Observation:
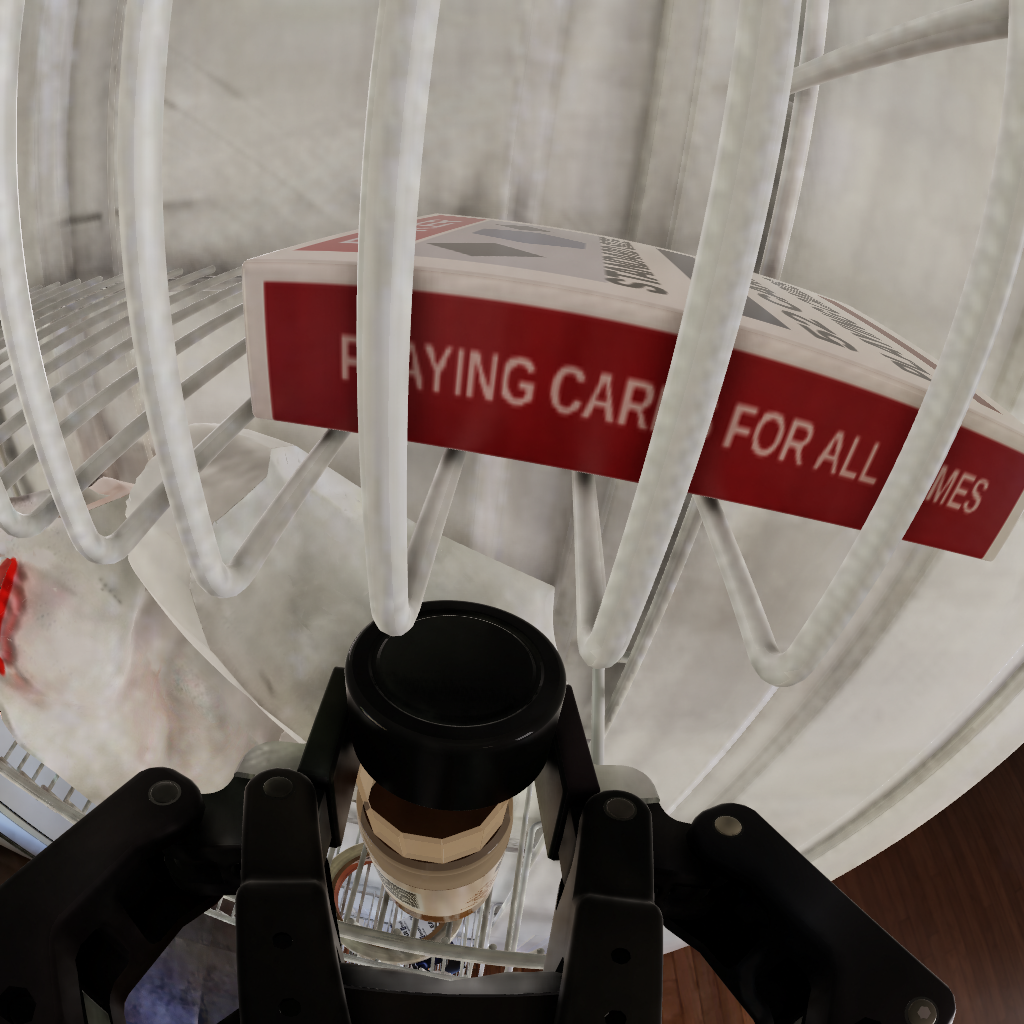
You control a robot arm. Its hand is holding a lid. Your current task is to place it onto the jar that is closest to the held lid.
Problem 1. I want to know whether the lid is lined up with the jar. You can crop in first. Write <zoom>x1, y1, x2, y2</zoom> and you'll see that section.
<zoom>340, 610, 670, 940</zoom>
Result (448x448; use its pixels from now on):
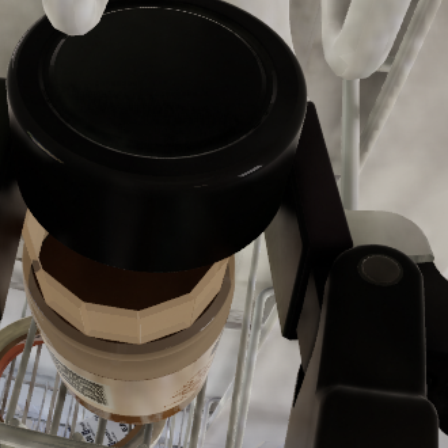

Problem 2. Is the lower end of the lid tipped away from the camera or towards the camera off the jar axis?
Towards

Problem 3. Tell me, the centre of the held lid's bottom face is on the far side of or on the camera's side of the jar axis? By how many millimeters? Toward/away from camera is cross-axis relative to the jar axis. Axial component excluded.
3.3 mm to the far side

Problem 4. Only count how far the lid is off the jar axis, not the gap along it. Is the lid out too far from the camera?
Yes

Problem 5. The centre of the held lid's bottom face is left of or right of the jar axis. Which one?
Right

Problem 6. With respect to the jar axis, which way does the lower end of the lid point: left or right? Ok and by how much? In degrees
1 degree left

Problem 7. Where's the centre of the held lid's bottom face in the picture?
[151, 160]

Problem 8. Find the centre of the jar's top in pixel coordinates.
[127, 219]

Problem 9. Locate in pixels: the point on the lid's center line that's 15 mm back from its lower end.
[156, 95]

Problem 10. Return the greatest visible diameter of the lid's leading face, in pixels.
271

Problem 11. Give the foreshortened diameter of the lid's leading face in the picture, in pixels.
199

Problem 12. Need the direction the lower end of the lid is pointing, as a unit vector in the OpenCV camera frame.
[-0.12, 0.90, 0.41]

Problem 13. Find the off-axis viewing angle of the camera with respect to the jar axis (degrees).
26

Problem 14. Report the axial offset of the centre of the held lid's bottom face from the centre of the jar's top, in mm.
15.9

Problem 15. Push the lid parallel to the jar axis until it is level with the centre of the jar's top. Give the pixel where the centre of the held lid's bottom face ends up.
[149, 204]

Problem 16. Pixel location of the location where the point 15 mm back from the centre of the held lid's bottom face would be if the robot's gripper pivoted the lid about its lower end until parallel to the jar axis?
[154, 109]

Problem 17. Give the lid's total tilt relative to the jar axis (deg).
10
